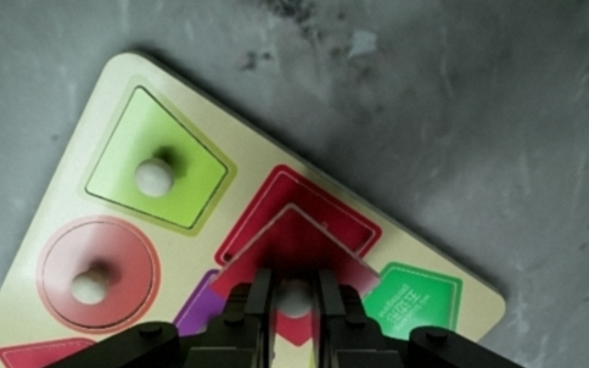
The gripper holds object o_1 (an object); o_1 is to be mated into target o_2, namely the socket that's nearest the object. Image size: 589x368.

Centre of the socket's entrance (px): x=297, y=245
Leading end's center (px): x=295, y=278
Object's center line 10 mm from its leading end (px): x=294, y=296
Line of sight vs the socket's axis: 27.2°
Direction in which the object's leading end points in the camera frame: [-0.02, -0.54, 0.84]
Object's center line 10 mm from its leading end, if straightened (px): x=294, y=294
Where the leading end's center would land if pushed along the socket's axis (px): x=295, y=246
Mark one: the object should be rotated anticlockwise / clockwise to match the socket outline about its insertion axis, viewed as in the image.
anticlockwise
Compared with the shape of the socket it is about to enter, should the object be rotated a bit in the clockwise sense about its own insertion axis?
No
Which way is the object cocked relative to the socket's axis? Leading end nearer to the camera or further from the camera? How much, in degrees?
5.4° nearer
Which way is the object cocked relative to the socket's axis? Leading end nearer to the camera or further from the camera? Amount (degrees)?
5.4° nearer
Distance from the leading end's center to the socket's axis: 0.7 mm
